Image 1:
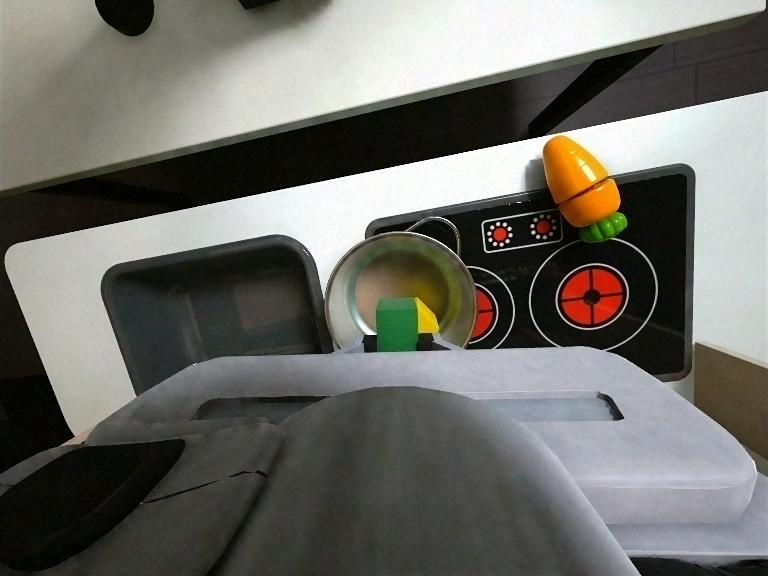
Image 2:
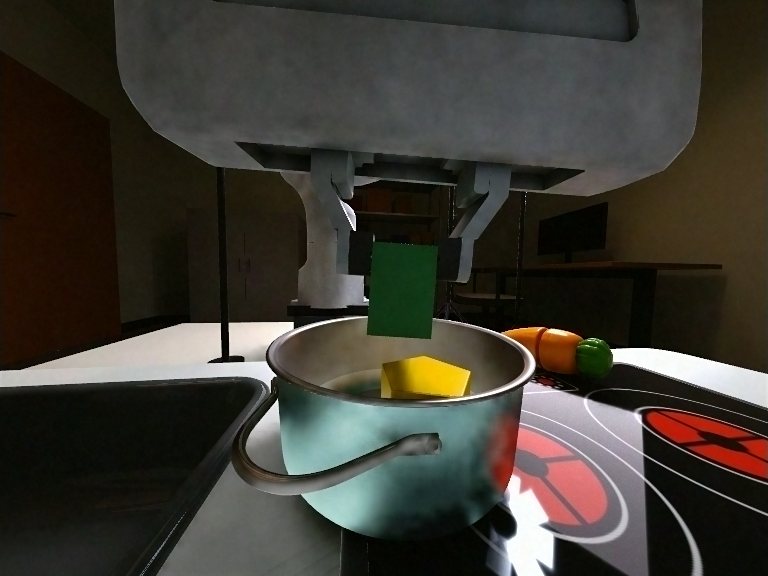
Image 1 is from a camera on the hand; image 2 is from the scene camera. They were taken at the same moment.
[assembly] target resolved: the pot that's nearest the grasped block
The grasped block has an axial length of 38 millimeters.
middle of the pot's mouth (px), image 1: (399, 310)
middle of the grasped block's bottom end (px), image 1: (397, 321)
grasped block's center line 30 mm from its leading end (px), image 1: (397, 334)
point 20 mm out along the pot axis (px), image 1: (398, 317)
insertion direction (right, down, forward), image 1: [0.10, -0.18, 0.98]
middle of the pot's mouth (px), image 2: (396, 336)
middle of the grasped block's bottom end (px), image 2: (395, 327)
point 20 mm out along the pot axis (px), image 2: (397, 298)
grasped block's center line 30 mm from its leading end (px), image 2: (400, 265)
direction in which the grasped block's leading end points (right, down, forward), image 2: [-0.07, 1.00, 0.03]
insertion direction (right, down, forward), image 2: [-0.02, 1.00, 0.06]
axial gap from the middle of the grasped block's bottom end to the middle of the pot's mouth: 6.6 mm
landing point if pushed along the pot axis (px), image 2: (395, 340)
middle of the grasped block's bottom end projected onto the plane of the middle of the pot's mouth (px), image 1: (398, 319)

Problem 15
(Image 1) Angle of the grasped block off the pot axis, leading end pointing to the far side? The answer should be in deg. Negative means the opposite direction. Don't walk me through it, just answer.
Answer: 2

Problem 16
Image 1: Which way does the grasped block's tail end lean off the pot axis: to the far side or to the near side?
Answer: near side

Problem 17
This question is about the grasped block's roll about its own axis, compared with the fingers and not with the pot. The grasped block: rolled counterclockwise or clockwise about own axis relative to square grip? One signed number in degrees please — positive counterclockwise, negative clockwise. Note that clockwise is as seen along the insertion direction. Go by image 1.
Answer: 0

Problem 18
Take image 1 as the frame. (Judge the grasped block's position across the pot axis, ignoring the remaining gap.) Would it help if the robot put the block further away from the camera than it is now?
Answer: No

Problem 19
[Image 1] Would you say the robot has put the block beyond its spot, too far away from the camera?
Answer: Yes

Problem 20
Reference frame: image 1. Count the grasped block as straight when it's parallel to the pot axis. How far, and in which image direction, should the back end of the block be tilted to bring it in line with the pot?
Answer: 3° to the left
